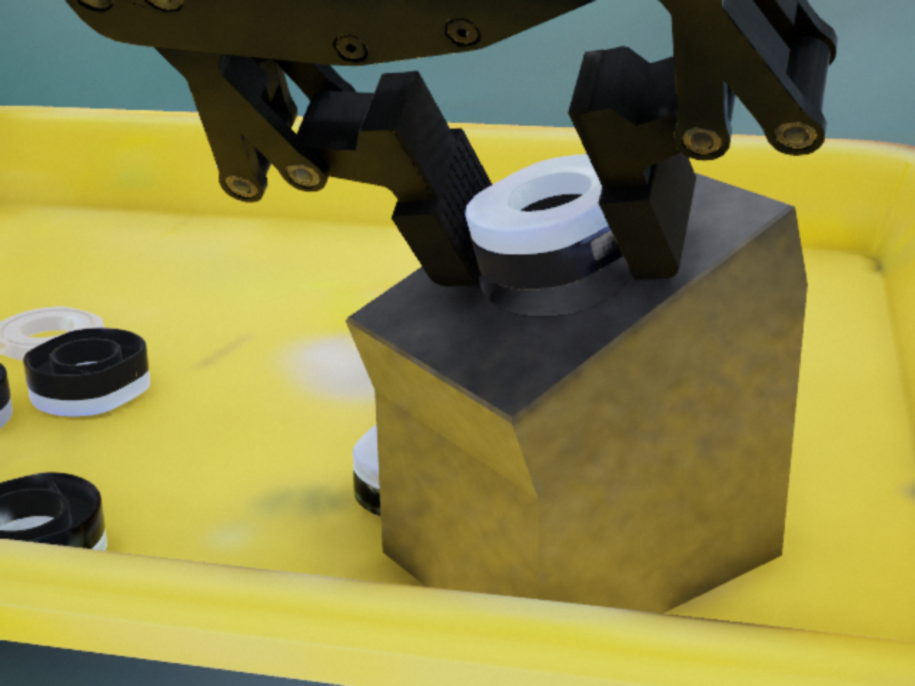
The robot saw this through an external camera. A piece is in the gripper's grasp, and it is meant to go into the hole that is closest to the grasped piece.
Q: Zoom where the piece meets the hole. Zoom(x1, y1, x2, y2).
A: zoom(390, 160, 760, 530)
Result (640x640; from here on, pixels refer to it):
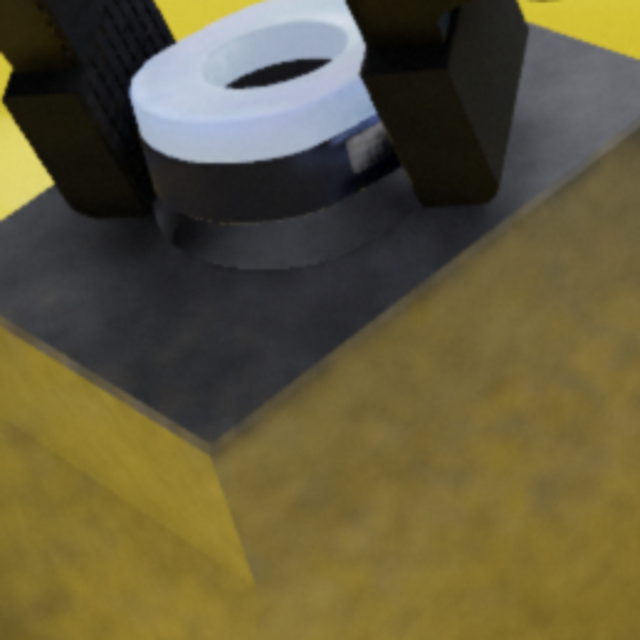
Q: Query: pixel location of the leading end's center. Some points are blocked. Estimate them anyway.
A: x=297, y=150
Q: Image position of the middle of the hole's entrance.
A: x=310, y=167
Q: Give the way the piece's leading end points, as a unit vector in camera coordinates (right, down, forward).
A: [0.26, 0.85, 0.47]
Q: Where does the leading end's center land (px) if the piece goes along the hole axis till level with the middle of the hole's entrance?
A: x=306, y=180
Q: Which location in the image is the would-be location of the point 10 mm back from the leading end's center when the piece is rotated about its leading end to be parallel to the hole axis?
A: x=271, y=60
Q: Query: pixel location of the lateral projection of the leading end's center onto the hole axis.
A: x=301, y=137
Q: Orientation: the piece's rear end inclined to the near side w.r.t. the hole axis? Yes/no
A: No
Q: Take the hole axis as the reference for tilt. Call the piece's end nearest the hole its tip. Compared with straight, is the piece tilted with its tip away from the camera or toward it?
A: It's tilted with its tip toward the camera.
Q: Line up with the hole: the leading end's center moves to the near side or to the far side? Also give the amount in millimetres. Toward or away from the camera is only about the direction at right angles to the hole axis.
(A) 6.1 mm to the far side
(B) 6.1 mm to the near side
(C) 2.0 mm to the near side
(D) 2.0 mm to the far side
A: D
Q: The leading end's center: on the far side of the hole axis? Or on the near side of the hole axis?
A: Near side
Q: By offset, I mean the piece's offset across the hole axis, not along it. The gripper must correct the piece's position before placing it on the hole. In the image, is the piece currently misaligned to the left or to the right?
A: To the left
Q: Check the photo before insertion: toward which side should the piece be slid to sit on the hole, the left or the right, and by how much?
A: The right, 0.7 mm
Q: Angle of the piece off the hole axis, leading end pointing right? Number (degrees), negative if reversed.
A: -2
